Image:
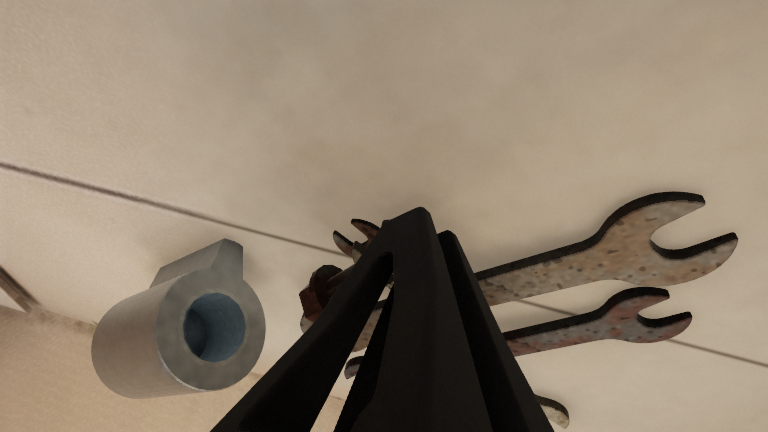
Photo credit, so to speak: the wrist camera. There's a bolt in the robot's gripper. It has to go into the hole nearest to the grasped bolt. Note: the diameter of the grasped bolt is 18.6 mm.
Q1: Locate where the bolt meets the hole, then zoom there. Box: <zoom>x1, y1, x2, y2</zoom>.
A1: <zoom>140, 182, 390, 432</zoom>
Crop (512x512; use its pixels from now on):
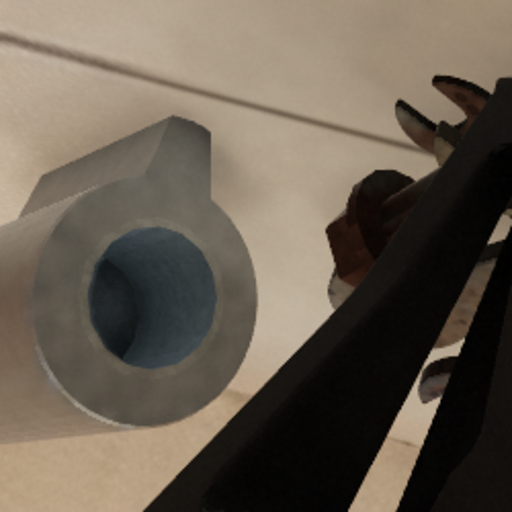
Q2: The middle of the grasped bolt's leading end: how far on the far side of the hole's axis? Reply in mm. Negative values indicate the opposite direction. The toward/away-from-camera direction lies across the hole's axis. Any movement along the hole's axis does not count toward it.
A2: 11.9
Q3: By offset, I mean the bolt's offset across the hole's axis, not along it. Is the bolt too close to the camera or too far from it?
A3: Too far
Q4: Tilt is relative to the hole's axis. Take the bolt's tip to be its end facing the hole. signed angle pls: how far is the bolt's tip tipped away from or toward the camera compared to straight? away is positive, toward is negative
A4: -5°
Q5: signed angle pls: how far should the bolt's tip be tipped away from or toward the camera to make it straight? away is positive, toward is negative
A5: +5°
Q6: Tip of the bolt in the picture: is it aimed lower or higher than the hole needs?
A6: lower
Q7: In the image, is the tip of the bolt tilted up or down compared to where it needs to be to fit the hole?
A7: down
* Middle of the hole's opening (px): (155,296)
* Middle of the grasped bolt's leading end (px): (364,252)
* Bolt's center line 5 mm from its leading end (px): (386,239)
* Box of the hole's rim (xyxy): [87, 226, 216, 369]
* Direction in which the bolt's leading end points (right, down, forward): [-0.73, 0.48, 0.48]
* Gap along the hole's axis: 37.1 mm
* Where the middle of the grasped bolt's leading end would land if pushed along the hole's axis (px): (219,289)
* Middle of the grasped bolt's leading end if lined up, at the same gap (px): (300,258)
